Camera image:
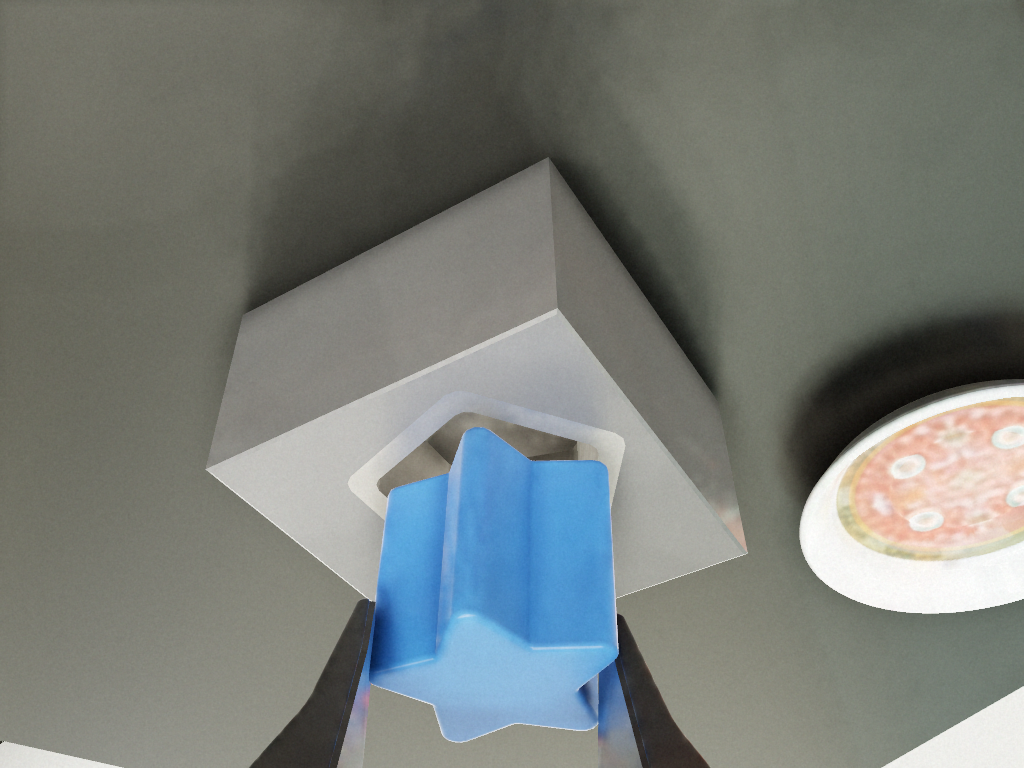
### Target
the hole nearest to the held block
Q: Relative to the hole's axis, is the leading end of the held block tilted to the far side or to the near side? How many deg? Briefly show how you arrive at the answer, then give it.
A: If it were straight, the held block would be seen about 51° from end-on
It's seen about 52° from end-on
Its back end leans 52 - 51 = 1° to the far side, so its leading end points to the near side
Answer: 1 deg to the near side

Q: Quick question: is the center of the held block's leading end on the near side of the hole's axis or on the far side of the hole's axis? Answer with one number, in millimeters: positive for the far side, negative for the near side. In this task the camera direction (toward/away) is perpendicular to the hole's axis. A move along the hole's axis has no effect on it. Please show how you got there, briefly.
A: Leading end at (504, 500), hole at (493, 489)
Gap along the axis ≈ 2.7 mm
Pushed straight in, it lands at (504, 489)
Its miss has a component of 0.0 px to the far side
Scale that way ≈ 3.26 px/mm
Offset = 0.0 / 3.26 = 0.0 mm
Answer: 0.0
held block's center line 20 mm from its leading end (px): (501, 587)
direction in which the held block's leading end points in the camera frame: [0.02, -0.71, 0.70]
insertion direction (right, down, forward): [-0.01, -0.71, 0.70]
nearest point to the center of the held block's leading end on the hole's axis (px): (493, 500)
